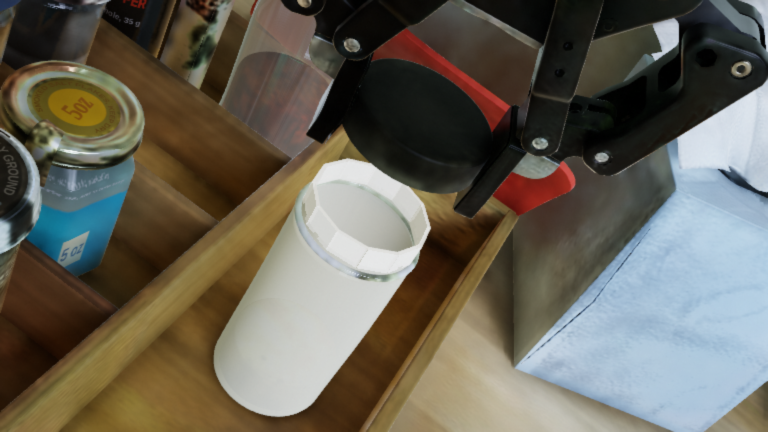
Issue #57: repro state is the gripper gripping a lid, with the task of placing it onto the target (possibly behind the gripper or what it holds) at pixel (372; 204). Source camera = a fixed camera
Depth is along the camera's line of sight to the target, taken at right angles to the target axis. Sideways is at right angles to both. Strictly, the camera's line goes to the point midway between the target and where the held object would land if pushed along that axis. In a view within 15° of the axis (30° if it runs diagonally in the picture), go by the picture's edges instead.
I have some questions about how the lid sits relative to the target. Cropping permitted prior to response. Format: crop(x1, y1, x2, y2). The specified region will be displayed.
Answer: crop(240, 50, 540, 350)
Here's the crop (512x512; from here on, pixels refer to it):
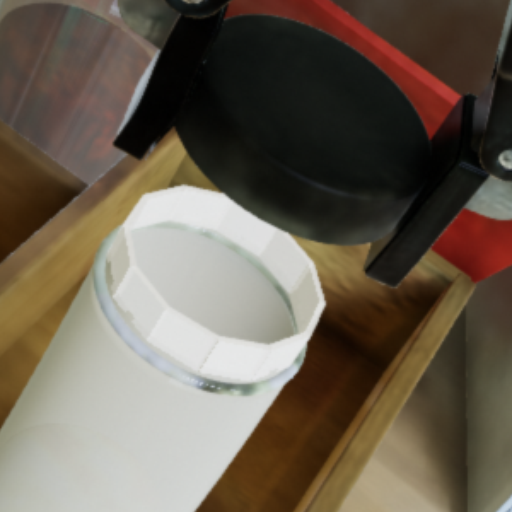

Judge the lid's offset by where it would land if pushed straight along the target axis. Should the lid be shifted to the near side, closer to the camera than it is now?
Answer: Yes
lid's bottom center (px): (288, 150)
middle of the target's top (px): (226, 264)
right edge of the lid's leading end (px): (399, 220)
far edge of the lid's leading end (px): (324, 93)
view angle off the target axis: 52.0°
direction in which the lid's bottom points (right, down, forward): [-0.43, 0.65, 0.62]
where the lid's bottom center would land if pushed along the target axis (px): (231, 244)
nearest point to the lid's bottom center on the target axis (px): (284, 169)
